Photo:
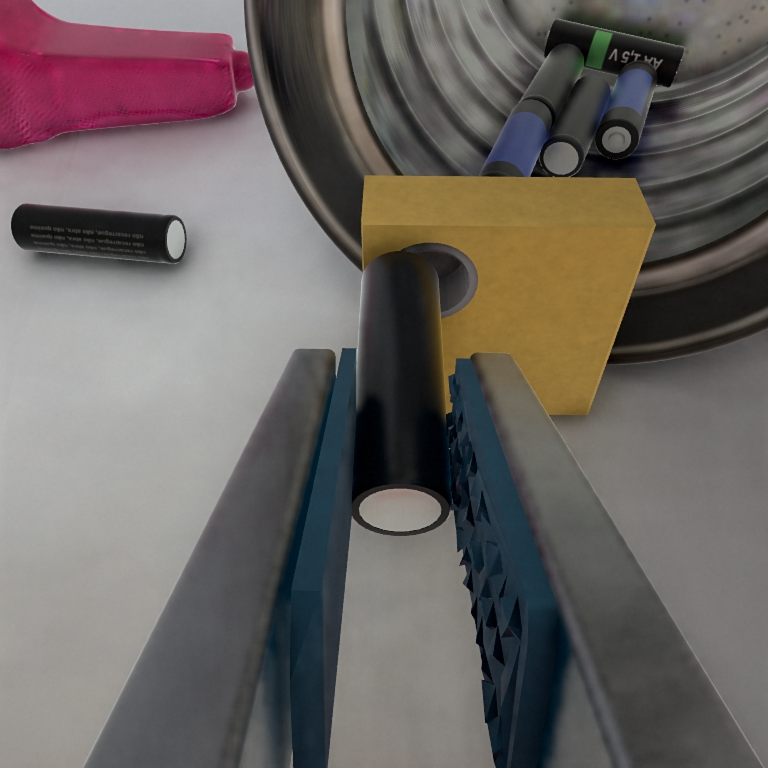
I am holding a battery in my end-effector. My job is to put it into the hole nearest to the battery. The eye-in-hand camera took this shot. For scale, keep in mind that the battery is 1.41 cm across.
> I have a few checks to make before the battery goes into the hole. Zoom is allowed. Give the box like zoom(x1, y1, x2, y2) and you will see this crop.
zoom(200, 170, 590, 560)
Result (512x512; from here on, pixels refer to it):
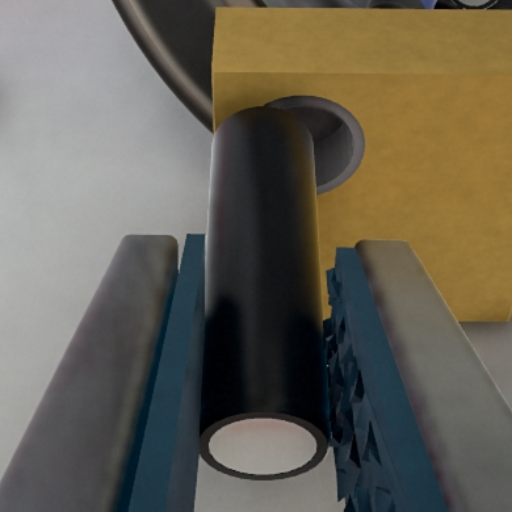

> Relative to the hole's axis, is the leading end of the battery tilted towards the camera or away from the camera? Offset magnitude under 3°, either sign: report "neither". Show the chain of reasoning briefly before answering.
Leading end at [262, 138]
50 mm back along its center line: [262, 444]
If it were straight, that would be at [260, 444]
The difference has a component of 0.8 px away from the camera
At about 5.17 px/mm, that's 0.8 / 5.17 = 0.2 mm
Its tail end leans asin(0.2 / 50) = 0° that way
=> neither

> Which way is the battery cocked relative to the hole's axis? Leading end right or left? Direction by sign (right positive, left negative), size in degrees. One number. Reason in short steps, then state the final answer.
Leading end at [262, 138]
50 mm back along its center line: [262, 444]
If it were straight, that would be at [260, 444]
The difference has a component of 1.8 px right
At about 9.69 px/mm, that's 1.8 / 9.69 = 0.2 mm
Its tail end leans asin(0.2 / 50) = 0° that way
=> 0

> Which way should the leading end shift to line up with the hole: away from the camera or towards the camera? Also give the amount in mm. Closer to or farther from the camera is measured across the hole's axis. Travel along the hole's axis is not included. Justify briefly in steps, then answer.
Leading end at [262, 138], hole at [299, 148]
Gap along the axis ≈ 1.0 mm
Pushed straight in, it lands at [262, 134]
Its miss has a component of 15.5 px towards the camera
Scale that way ≈ 5.5 px/mm
Offset = 15.5 / 5.5 = 2.8 mm
=> away, 2.8 mm
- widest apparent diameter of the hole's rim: 109 px
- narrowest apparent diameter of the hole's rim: 85 px
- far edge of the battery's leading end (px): [263, 174]
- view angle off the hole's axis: 39°
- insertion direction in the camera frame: [0.02, -0.74, 0.67]
